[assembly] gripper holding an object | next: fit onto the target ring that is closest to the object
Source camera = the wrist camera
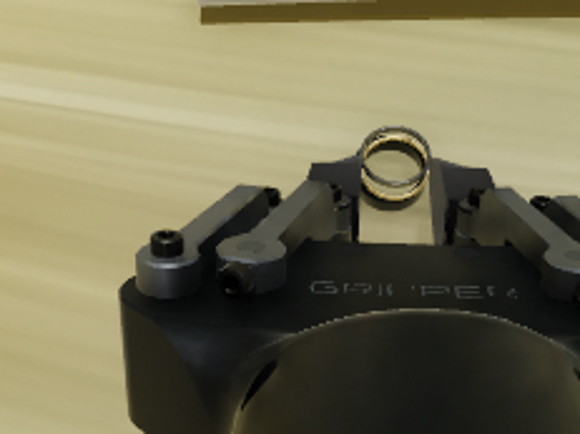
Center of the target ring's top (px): [394, 165]
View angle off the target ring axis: 27°
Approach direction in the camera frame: [0.06, 0.57, 0.82]
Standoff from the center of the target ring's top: 5 mm
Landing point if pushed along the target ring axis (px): [394, 166]
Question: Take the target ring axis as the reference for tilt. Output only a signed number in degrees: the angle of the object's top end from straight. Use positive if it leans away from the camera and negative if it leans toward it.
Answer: 7
